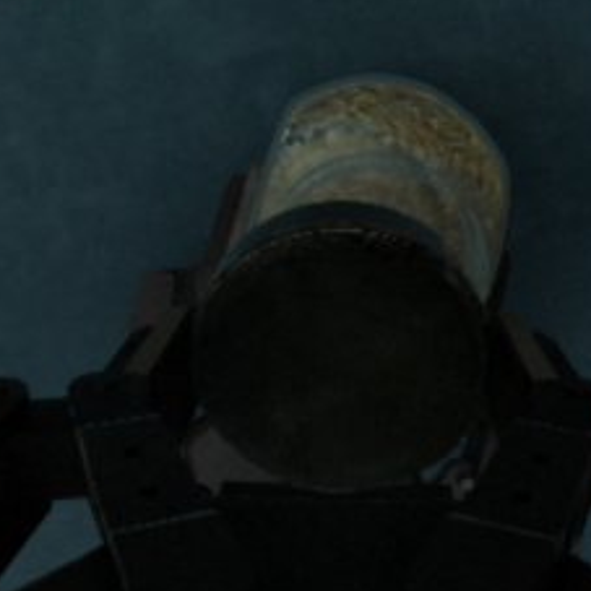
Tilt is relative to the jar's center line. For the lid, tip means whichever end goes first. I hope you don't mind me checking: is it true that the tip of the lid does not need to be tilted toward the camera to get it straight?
Yes
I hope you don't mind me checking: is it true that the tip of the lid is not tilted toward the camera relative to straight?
No
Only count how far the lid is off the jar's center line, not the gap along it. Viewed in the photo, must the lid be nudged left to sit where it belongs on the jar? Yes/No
No
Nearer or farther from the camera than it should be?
farther
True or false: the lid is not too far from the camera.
False
